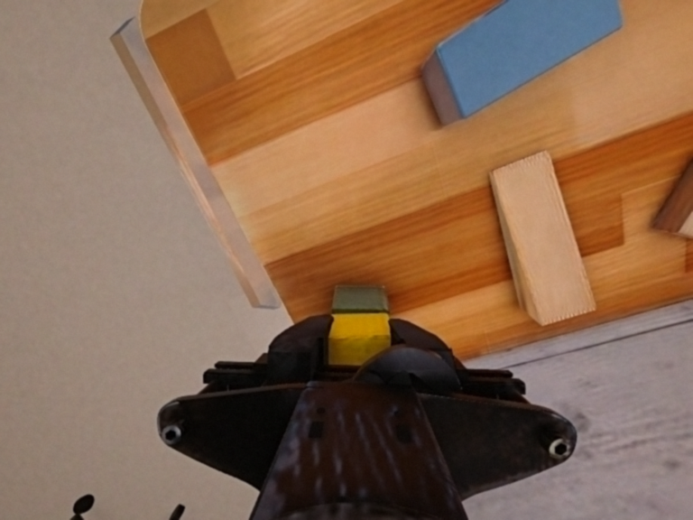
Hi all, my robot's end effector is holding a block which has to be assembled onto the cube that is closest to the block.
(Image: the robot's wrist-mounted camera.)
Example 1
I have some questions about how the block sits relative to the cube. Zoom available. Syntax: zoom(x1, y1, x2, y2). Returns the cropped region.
zoom(310, 270, 420, 380)
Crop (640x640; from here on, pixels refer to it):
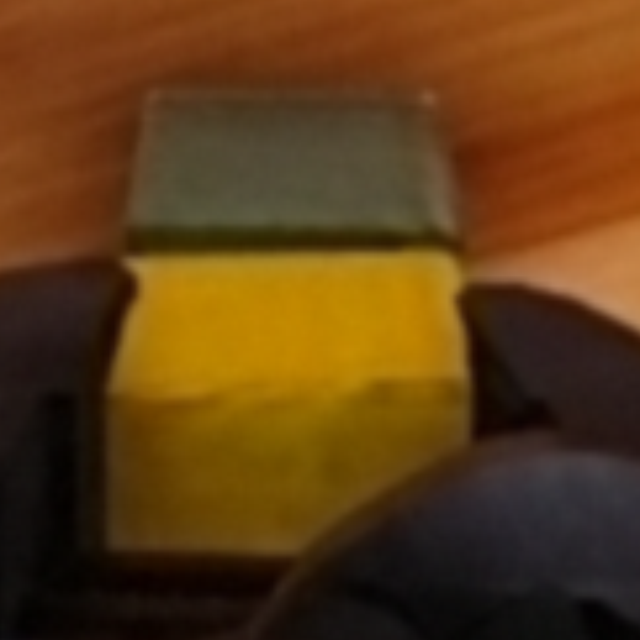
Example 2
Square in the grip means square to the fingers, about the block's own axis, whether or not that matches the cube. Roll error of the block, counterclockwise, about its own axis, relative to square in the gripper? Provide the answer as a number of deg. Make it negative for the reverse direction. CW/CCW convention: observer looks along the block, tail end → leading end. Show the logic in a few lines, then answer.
Across its leading end, its midline runs from [124, 410] to [456, 404]
Square in the fingers, that would run from [124, 403] to [456, 411]
So it's rolled about 2° counterclockwise
Final answer: 2
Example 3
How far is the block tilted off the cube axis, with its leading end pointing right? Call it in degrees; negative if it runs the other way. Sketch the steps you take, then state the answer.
Leading end at [289, 407]
20 mm back along its center line: [291, 521]
If it were straight, that would be at [294, 567]
The difference has a component of 1.9 px left
At about 13.33 px/mm, that's 1.9 / 13.33 = 0.1 mm
Its tail end leans asin(0.1 / 20) = 0° that way
Final answer: 0
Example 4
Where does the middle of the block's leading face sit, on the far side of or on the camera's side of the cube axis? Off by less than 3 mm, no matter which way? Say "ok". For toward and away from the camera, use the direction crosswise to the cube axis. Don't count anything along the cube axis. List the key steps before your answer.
Leading end at [289, 407], cube at [294, 367]
Gap along the axis ≈ 6.0 mm
Pushed straight on, it lands at [288, 367]
Its miss has a component of 0.3 px away from the camera
Scale that way ≈ 9.36 px/mm
Offset = 0.3 / 9.36 = 0.0 mm
Final answer: ok
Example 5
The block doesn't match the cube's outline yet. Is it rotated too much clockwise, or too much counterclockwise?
It's rotated too much counterclockwise.
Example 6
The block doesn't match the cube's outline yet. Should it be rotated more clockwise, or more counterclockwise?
It should be rotated more clockwise.
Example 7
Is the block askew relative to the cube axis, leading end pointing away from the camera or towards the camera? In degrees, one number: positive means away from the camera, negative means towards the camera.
11
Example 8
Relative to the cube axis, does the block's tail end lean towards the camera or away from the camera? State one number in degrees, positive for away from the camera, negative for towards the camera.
-11
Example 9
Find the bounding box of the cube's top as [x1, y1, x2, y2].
[122, 223, 469, 502]
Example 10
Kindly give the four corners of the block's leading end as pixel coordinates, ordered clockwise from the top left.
[116, 252], [453, 244], [459, 559], [132, 563]
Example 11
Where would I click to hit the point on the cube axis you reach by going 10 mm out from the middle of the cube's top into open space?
[296, 435]
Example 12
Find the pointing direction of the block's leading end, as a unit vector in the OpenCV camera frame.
[0.04, -0.14, 0.99]
